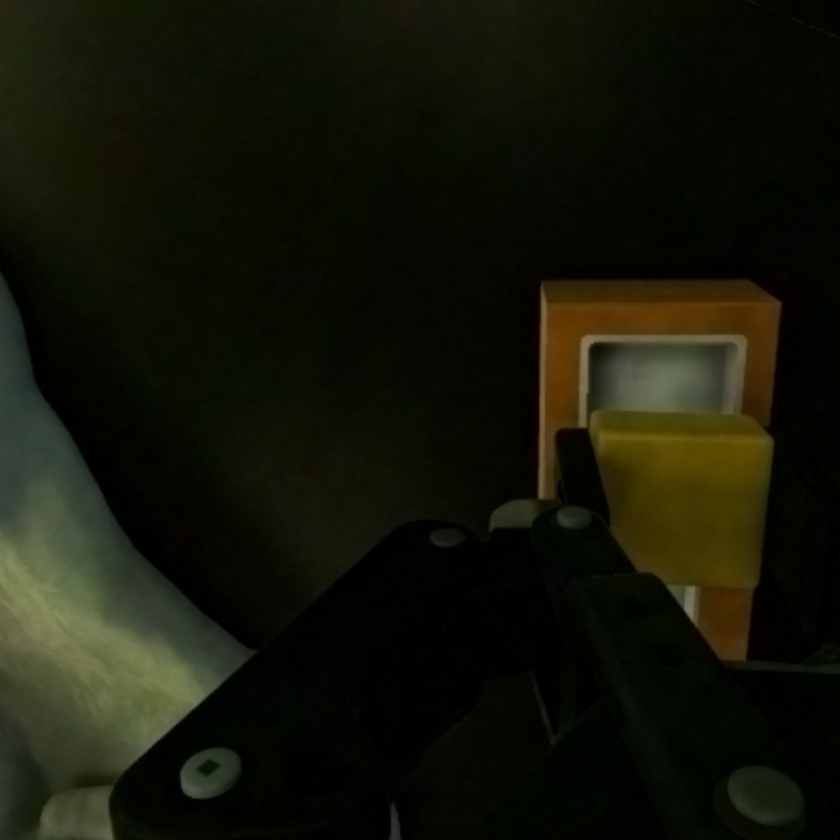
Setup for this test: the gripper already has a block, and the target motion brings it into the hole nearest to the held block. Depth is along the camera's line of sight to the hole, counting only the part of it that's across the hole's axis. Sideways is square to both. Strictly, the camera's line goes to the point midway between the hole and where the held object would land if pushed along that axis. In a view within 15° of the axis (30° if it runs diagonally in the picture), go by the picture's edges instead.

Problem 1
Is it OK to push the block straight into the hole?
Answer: Not yet. Swing the block's back end 4 degrees farther from the camera, pivoting on its leading end. Move the block 6 mm right and 4 mm closer to the camera. Then guide it straight in.
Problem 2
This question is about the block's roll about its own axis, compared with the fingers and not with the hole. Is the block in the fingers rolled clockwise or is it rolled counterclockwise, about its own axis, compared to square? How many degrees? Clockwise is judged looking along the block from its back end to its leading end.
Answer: Clockwise, 1 degree
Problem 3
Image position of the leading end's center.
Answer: (665, 482)
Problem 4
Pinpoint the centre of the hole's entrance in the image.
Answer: (660, 408)
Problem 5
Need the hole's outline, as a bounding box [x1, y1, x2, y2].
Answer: [585, 342, 738, 471]
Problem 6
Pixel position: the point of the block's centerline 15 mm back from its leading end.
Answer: (679, 510)
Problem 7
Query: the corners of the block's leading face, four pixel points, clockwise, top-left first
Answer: (590, 407), (752, 413), (738, 554), (582, 548)
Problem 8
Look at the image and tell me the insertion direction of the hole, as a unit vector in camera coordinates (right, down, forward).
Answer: [0.01, -0.29, 0.96]
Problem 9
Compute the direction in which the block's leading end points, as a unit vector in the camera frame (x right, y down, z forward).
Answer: [0.02, -0.22, 0.97]
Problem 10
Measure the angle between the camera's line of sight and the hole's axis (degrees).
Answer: 22 degrees
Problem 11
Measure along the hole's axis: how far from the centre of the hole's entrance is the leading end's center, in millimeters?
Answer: 26 mm
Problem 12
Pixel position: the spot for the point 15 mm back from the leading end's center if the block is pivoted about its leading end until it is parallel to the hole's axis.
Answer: (680, 516)
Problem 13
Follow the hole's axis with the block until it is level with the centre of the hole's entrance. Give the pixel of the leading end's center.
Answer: (645, 435)
